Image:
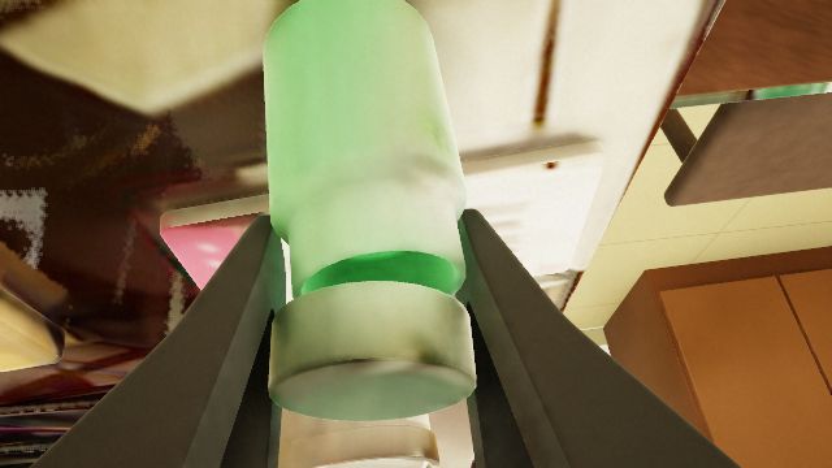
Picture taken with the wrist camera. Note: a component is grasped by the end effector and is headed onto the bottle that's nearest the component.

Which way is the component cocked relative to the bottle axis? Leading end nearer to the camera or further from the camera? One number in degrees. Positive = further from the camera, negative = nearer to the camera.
1

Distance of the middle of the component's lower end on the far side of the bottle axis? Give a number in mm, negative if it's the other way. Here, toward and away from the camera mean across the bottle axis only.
7.7

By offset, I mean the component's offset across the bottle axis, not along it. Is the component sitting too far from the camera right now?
Yes

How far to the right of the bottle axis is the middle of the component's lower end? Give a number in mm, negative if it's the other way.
-1.9

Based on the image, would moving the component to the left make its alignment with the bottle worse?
Yes
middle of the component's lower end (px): [371, 323]
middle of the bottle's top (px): [380, 289]
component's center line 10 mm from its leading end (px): [373, 388]
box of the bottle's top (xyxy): [291, 246, 466, 324]
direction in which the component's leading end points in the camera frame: [-0.06, -0.86, 0.51]
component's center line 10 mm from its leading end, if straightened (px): [379, 388]
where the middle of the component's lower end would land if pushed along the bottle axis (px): [370, 312]
